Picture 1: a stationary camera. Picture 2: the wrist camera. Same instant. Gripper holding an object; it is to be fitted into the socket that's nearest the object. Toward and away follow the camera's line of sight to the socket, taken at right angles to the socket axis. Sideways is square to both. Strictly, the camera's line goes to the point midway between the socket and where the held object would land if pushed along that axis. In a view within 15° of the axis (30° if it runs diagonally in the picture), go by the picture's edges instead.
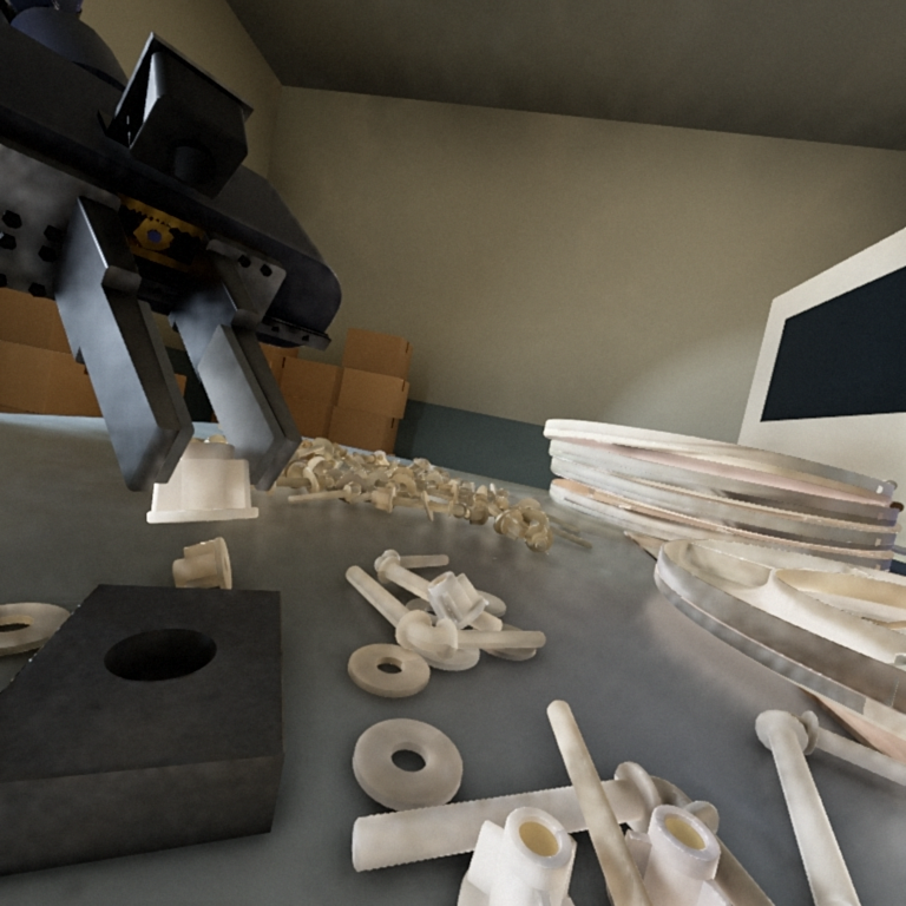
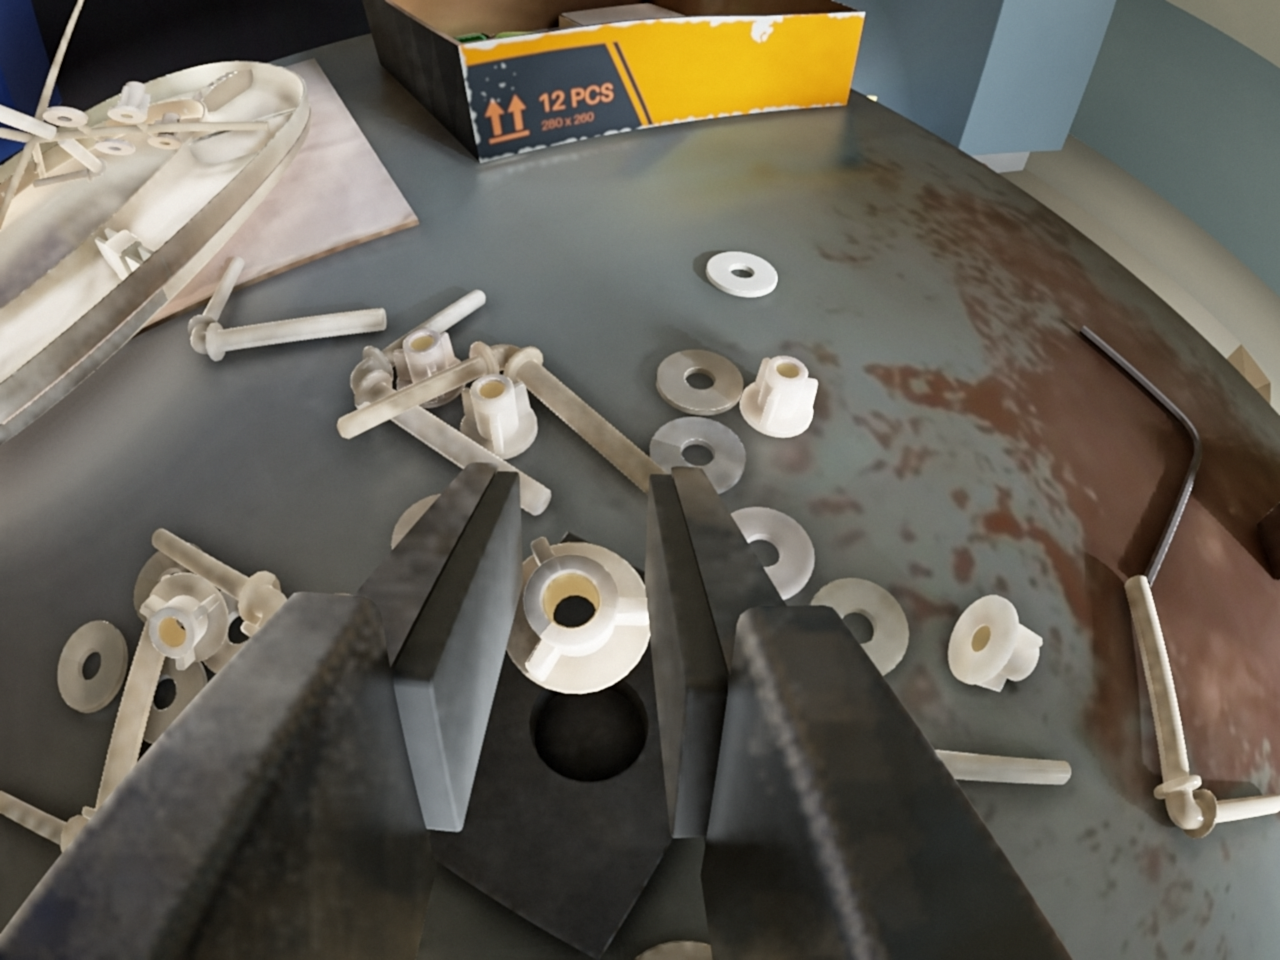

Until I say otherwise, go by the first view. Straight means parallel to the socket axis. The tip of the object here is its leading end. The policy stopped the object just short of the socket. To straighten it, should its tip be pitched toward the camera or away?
Its tip should be pitched away from the camera.
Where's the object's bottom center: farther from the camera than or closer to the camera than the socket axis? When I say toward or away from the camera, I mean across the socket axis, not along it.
Closer
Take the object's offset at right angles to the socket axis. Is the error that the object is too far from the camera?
No
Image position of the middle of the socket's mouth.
[163, 652]
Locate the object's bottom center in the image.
[205, 519]
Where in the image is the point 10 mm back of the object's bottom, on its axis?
[206, 479]
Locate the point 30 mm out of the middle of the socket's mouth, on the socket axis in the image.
[182, 541]
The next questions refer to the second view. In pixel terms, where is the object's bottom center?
[575, 618]
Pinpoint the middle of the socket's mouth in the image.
[588, 724]
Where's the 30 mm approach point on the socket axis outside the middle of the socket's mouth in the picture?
[584, 678]
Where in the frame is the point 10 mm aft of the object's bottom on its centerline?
[573, 609]
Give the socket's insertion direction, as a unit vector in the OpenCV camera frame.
[-0.05, 0.60, 0.80]
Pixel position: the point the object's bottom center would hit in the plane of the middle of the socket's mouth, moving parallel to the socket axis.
[582, 690]
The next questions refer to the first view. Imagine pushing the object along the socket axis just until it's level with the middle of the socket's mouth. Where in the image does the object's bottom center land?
[181, 664]
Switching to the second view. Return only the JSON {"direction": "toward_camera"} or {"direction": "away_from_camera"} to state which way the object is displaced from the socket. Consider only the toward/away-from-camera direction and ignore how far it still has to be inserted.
{"direction": "away_from_camera"}
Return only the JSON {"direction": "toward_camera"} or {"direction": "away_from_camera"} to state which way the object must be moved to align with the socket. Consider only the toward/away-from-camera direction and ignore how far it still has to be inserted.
{"direction": "toward_camera"}
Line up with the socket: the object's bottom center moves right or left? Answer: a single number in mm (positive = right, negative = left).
1
